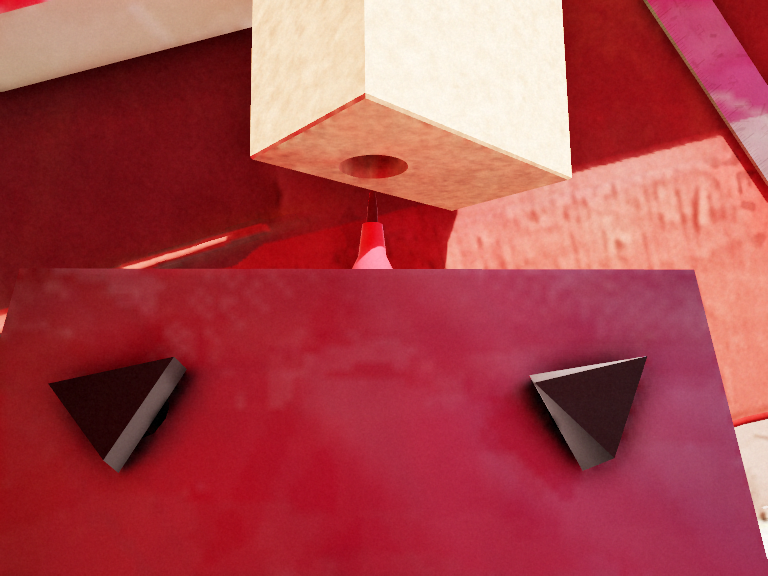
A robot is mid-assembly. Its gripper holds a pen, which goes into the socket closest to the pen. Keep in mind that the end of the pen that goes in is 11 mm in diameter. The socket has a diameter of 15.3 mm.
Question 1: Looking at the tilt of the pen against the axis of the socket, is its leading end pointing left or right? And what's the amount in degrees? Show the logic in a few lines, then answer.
Leading end at (372, 189)
10 mm back along its center line: (372, 233)
If it were straight, that would be at (372, 234)
The difference has a component of 0.5 px left
At about 4.63 px/mm, that's 0.5 / 4.63 = 0.1 mm
Its tail end leans asin(0.1 / 10) = 1° that way, so its leading end points right
Final answer: right, 1°

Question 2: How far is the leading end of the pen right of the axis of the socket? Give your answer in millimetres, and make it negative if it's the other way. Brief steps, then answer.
Leading end at (372, 189), socket at (373, 167)
Gap along the axis ≈ 5.1 mm
Pushed straight in, it lands at (372, 167)
Its miss has a component of 1.2 px left
Scale that way ≈ 4.55 px/mm
Offset = 1.2 / 4.55 = 0.3 mm
Final answer: -0.3

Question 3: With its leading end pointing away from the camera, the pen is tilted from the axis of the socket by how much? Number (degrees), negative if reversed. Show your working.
If it were straight, the pen would be seen about 73° from end-on
It's seen about 69° from end-on
Its tail end leans 73 - 69 = 4° toward the camera, so its leading end points away from the camera
Final answer: 4
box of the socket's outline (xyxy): [338, 154, 408, 178]
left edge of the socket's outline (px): (338, 167)
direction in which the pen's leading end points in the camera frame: [0.00, -0.98, 0.18]
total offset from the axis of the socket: 0.3 mm
